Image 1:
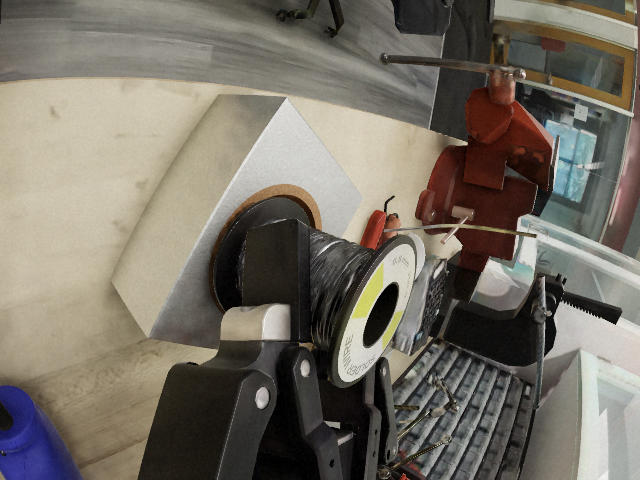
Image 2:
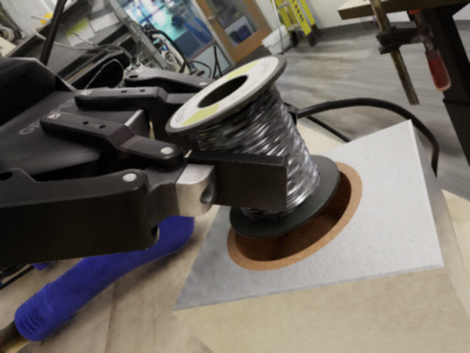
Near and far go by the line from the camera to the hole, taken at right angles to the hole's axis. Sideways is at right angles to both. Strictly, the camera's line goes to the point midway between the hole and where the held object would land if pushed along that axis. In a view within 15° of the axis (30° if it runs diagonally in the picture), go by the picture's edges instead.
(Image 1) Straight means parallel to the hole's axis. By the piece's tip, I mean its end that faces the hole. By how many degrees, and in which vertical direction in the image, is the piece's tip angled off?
3.5° down
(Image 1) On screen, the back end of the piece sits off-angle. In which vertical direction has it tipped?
Up
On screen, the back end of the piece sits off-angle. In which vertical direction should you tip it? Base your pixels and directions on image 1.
Down
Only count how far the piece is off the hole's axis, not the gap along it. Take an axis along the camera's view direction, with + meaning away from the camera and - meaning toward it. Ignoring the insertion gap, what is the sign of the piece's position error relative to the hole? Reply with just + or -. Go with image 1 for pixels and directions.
-
